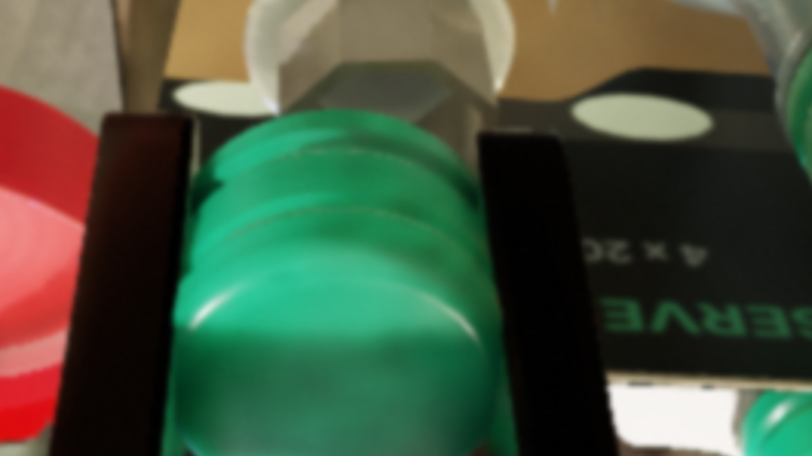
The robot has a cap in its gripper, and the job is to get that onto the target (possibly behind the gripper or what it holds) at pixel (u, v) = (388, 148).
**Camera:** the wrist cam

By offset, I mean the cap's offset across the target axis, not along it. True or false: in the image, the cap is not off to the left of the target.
False
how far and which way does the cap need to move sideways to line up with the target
5 mm right
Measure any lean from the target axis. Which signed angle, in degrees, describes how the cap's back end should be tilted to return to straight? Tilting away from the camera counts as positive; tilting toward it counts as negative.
+3°
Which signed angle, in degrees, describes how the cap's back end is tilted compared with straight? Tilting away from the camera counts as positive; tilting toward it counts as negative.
-3°
